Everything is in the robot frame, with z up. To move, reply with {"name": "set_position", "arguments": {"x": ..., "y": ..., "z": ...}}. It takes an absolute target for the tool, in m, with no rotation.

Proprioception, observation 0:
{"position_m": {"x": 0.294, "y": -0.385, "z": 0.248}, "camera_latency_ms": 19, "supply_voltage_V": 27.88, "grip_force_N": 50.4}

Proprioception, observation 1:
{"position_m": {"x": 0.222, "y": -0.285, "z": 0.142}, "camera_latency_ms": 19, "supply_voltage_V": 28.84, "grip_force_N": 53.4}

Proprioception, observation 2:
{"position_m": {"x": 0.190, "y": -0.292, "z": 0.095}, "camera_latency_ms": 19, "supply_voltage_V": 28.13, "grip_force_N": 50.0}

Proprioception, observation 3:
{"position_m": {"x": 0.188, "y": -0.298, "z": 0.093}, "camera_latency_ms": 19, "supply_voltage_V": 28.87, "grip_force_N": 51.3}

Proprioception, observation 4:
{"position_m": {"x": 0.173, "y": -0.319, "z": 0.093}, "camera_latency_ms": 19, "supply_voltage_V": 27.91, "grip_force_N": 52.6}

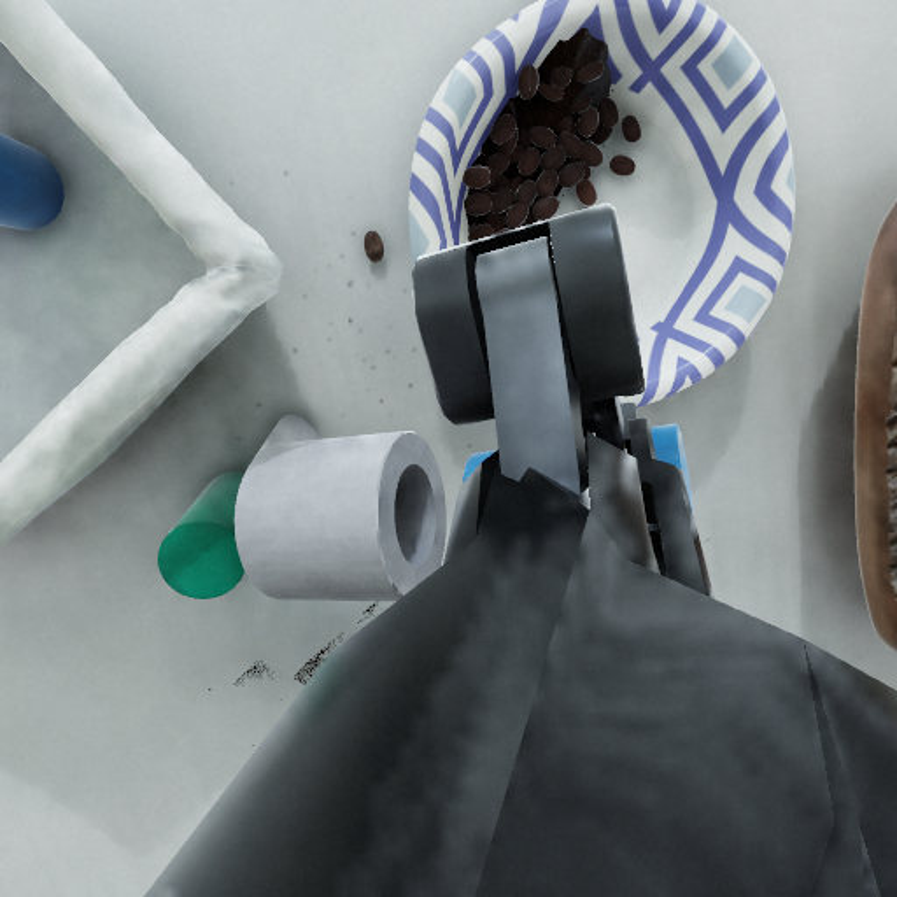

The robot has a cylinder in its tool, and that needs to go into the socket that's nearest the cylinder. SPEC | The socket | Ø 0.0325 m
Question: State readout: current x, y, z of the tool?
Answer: {"x": 0.173, "y": -0.319, "z": 0.093}
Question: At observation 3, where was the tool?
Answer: {"x": 0.188, "y": -0.298, "z": 0.093}
